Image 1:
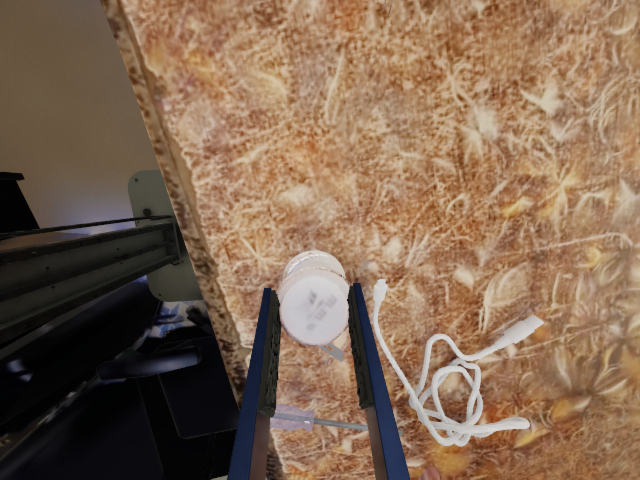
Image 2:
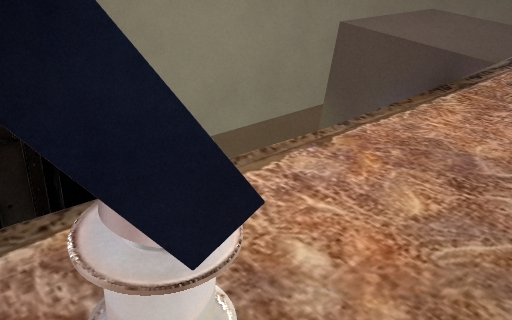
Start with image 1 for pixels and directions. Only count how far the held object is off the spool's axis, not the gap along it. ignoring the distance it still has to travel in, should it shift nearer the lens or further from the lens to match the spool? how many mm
further from the lens, 2.5 mm
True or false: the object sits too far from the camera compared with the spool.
False
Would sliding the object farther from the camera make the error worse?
No
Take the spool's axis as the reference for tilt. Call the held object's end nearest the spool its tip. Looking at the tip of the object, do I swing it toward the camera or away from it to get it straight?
Toward
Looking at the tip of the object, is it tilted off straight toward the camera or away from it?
Away
